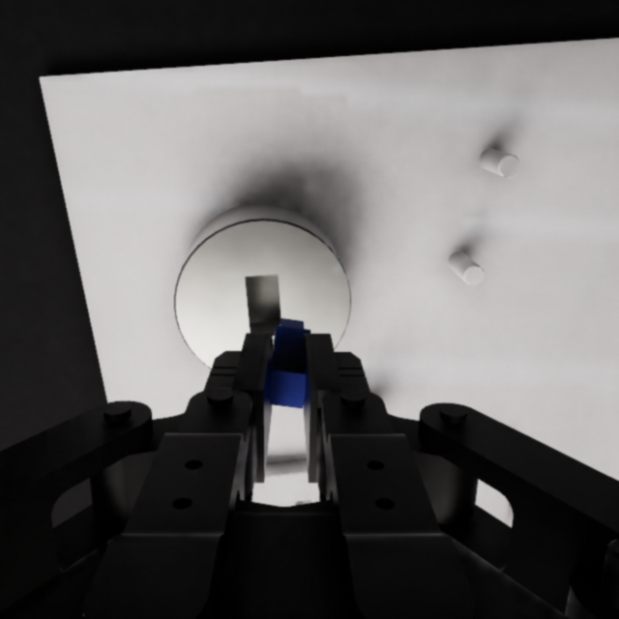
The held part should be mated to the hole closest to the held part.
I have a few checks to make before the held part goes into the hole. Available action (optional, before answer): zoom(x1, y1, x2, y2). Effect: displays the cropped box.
zoom(180, 240, 380, 440)
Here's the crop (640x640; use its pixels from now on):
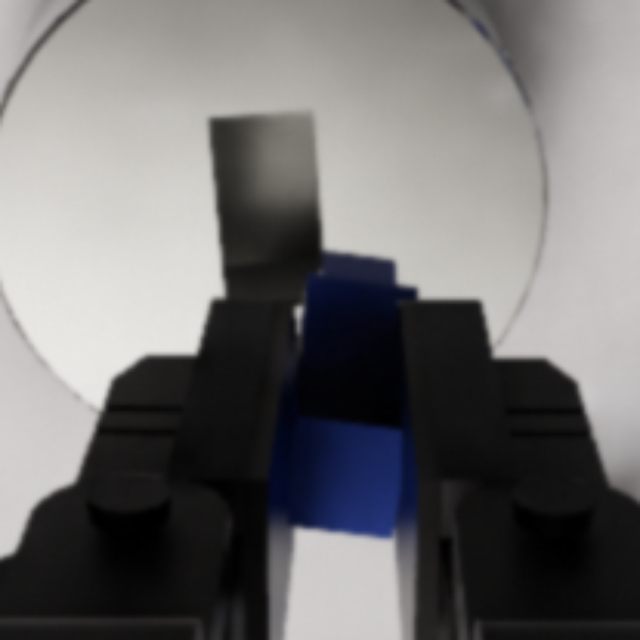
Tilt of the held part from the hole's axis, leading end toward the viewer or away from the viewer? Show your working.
If it were straight, the held part would be seen about 25° from end-on
It's seen about 23° from end-on
Its tail end leans 25 - 23 = 2° toward the viewer, so its leading end points away from the viewer
Answer: away
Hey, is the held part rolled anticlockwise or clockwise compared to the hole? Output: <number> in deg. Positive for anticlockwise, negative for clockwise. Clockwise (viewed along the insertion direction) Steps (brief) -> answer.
Across its leading end, its midline runs from [309, 342] to [380, 352]
Matched to the hole, that would run from [308, 349] to [380, 345]
So it's rolled about 12° clockwise
Answer: -12
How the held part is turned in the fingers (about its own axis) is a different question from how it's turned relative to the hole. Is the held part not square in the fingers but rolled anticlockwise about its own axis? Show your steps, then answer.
Across its leading end, its midline runs from [309, 342] to [380, 352]
Square in the fingers, that would run from [308, 347] to [380, 347]
So it's rolled about 8° clockwise
Answer: no
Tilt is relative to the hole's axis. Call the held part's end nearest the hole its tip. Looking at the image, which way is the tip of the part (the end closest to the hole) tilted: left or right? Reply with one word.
right
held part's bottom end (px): [344, 347]
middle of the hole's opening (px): [269, 213]
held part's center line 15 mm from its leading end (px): [344, 418]
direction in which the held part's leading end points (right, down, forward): [-0.04, -0.33, 0.94]
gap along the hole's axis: 34.8 mm
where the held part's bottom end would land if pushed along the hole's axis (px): [324, 211]
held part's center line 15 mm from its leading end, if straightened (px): [355, 422]
